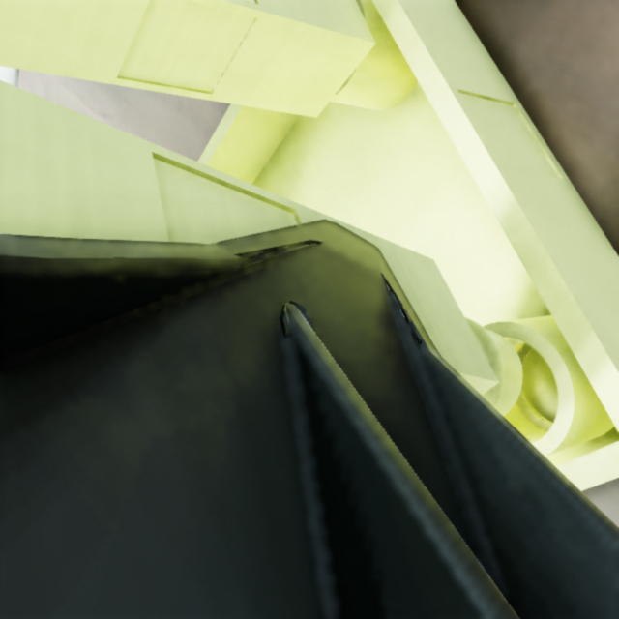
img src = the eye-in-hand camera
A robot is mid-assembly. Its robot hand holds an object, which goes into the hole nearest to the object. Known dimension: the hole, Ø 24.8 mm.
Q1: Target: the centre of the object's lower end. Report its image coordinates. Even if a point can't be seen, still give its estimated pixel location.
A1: (483, 378)
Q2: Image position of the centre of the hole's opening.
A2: (507, 391)
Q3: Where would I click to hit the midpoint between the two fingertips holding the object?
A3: (249, 287)
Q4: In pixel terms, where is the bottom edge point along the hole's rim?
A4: (523, 446)
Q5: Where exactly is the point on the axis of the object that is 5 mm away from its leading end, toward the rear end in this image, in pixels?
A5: (470, 375)
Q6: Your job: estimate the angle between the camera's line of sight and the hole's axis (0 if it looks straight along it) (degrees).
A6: 36
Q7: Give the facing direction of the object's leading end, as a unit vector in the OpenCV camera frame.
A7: [0.76, 0.21, 0.62]
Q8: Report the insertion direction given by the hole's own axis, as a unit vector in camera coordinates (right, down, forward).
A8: [0.79, -0.06, 0.62]
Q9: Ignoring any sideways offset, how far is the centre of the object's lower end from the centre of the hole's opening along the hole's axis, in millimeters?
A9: 5 mm
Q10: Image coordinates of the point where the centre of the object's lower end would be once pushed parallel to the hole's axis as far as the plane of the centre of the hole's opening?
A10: (498, 375)
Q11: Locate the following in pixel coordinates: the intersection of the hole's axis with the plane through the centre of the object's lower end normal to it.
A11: (493, 395)
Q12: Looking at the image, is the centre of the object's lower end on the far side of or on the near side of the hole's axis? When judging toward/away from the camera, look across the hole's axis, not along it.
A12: far side
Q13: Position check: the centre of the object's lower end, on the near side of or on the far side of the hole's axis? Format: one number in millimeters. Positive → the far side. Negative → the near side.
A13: 1
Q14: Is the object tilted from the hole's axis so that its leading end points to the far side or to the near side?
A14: far side
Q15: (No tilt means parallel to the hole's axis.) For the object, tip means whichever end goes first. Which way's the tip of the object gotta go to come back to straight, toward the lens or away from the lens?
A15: Toward
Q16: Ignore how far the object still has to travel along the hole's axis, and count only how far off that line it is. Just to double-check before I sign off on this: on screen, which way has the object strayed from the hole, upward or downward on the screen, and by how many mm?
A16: Upward, 4 mm
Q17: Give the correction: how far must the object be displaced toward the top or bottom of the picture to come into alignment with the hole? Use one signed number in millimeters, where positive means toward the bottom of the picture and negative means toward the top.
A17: +4 mm
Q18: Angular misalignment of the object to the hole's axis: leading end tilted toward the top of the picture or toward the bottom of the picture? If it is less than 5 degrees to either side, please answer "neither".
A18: down
